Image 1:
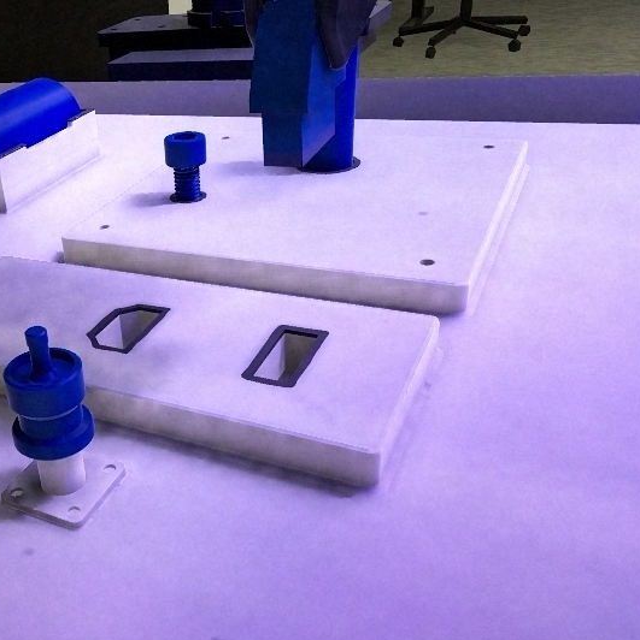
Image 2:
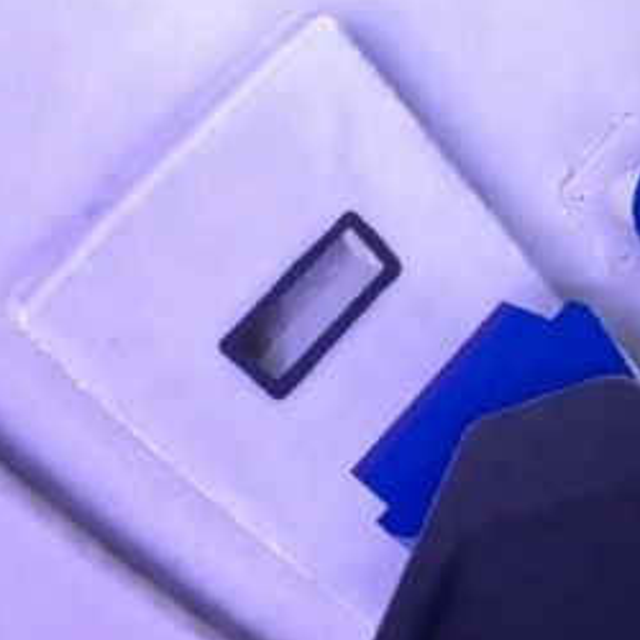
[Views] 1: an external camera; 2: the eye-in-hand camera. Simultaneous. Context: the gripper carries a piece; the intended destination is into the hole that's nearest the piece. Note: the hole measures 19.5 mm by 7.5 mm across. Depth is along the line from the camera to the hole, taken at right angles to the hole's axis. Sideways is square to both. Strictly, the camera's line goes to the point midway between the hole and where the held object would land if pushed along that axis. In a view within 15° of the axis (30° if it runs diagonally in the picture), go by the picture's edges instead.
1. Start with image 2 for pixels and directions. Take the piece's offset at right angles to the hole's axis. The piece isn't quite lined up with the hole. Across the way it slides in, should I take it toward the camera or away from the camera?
away

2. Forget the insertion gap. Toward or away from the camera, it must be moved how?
Away from the camera

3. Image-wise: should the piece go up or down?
Up
